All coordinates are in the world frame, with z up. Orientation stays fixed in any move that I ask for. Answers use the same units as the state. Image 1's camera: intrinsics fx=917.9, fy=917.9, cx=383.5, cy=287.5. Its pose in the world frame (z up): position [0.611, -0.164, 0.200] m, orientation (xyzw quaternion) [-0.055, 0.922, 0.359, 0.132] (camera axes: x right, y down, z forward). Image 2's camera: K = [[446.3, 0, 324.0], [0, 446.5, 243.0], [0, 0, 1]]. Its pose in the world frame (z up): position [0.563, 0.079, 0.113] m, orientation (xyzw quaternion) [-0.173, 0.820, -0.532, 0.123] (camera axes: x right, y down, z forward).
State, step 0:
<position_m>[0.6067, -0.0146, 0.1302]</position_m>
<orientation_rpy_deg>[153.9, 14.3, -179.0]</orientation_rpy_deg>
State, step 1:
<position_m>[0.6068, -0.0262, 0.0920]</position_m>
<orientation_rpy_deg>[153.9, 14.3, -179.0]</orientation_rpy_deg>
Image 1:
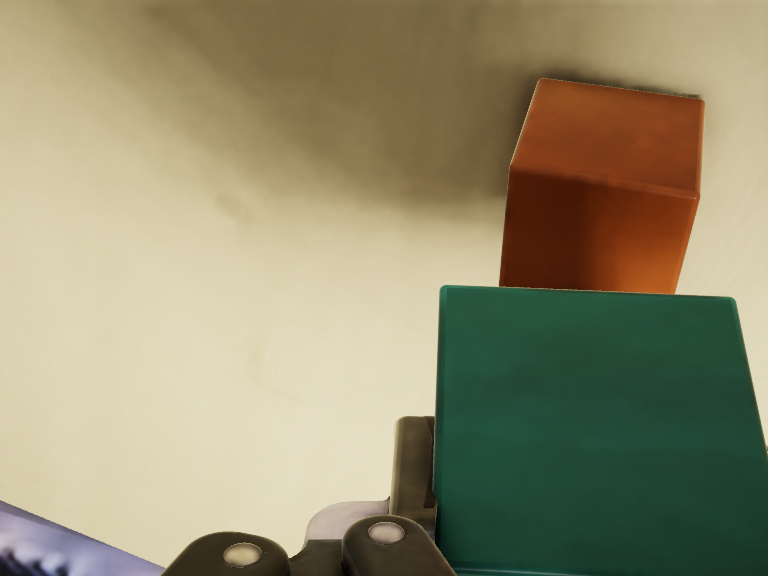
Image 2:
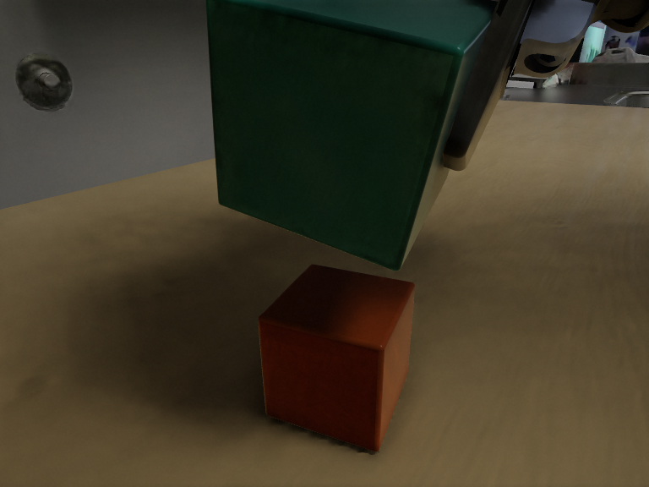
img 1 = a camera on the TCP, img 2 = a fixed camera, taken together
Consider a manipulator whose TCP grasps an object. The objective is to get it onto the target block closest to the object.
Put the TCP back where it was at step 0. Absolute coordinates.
[0.6067, -0.0146, 0.1302]
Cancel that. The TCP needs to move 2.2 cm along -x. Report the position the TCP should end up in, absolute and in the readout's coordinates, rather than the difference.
[0.5848, -0.0262, 0.0920]
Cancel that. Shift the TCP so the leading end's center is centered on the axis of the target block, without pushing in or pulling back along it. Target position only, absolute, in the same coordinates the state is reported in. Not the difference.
[0.6067, -0.0257, 0.0920]
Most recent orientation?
[153.9, 14.3, -179.0]
